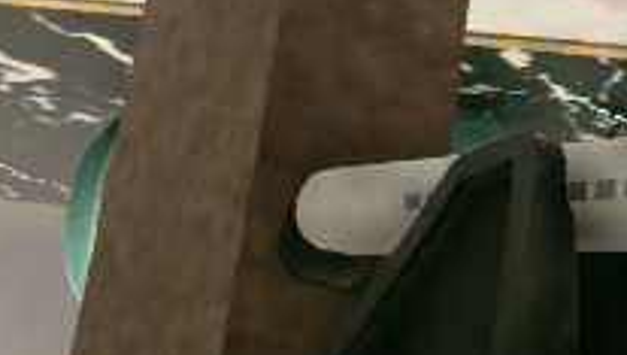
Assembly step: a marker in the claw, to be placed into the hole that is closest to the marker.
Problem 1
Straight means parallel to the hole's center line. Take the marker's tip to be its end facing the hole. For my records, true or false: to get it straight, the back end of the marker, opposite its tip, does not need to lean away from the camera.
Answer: True

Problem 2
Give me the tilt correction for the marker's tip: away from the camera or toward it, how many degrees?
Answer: Away from the camera, 4.0°

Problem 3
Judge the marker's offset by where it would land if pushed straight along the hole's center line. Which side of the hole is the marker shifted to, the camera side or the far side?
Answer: The camera side, 2.5 mm.

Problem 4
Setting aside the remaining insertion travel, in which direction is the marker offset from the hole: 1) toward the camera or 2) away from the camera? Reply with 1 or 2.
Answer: 1

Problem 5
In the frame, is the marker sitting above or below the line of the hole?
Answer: Above

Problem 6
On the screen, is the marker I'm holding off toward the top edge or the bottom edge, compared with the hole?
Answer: top

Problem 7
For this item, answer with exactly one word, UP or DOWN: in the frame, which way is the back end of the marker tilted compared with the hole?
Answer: DOWN

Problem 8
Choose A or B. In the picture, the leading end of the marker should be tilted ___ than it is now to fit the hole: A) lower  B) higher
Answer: A

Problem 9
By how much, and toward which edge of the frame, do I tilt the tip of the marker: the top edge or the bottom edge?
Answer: 1.6° toward the bottom edge
